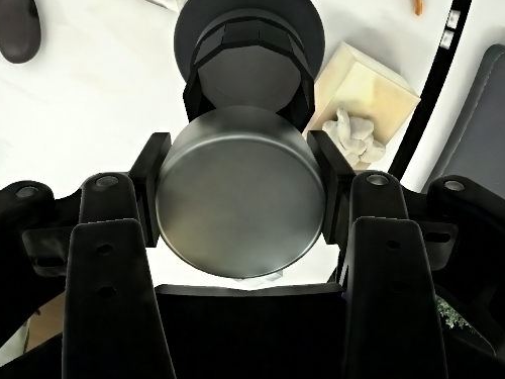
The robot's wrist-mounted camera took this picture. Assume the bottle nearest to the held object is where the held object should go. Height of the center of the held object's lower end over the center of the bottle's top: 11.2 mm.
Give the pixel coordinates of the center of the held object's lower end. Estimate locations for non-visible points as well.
x=240, y=177

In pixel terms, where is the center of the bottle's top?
x=249, y=103

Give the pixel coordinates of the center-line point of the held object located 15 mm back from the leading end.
x=239, y=200

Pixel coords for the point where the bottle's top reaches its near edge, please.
x=250, y=38

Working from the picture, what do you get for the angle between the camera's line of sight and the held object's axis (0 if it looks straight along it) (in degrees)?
27

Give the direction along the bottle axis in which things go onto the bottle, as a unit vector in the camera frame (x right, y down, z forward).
[0.04, -0.50, 0.86]

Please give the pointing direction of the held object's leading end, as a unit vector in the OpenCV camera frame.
[0.03, -0.27, 0.96]

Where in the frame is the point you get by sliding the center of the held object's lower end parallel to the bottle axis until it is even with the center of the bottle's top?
x=240, y=157

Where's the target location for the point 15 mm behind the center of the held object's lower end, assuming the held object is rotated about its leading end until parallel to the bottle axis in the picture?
x=238, y=210

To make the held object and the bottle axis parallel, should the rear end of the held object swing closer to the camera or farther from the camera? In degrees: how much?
14 degrees farther

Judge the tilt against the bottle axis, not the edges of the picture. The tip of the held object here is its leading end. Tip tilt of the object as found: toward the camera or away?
As found, the tip is tilted 14° away from the camera.

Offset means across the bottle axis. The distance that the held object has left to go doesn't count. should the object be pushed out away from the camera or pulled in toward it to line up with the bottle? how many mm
pulled in toward the camera, 22.0 mm

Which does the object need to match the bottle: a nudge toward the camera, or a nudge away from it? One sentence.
It needs a nudge toward the camera.

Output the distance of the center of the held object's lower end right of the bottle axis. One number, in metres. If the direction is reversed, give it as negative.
-0.0028

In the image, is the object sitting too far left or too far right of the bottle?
Left
